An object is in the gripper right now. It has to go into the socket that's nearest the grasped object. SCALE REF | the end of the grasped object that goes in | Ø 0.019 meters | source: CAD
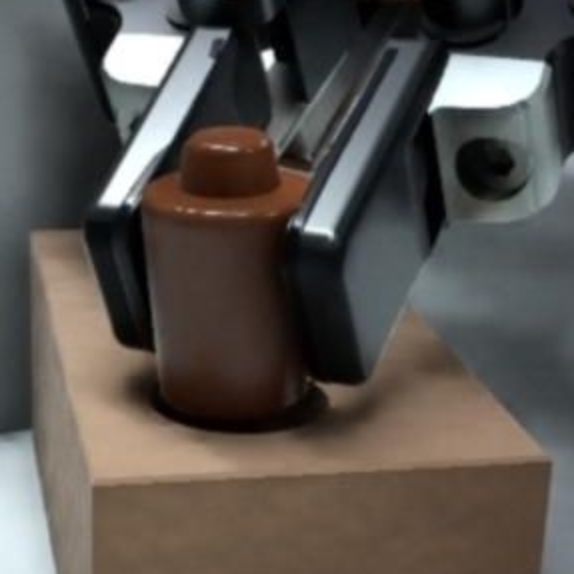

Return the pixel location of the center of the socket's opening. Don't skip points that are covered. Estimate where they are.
(238, 398)
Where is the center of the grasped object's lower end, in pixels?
(233, 389)
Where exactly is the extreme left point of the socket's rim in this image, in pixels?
(148, 394)
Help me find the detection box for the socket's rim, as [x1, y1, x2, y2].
[148, 365, 329, 434]
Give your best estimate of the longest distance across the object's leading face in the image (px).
148
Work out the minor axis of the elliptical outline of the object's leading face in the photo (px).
60
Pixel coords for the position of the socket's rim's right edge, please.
(329, 401)
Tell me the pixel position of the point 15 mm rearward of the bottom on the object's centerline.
(231, 266)
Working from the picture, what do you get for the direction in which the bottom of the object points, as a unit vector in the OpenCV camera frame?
[0.03, 0.93, 0.37]
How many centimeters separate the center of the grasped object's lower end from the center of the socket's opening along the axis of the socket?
0.17 cm
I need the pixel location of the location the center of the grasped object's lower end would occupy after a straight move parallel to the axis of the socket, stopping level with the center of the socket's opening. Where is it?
(233, 404)
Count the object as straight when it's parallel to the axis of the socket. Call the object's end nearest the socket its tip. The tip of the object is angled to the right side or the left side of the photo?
It is angled to the right side.
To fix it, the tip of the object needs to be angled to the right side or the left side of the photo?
It needs to be angled to the left side.
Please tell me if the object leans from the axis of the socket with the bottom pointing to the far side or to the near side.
Far side
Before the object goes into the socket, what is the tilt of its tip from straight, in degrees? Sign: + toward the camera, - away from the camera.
-1.9°
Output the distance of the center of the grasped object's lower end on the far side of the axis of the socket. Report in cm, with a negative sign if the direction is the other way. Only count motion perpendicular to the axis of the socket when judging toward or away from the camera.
-0.19
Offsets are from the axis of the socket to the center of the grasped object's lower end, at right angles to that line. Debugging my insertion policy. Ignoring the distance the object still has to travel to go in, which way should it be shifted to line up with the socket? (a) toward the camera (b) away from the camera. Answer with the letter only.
b
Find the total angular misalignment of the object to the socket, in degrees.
3.4
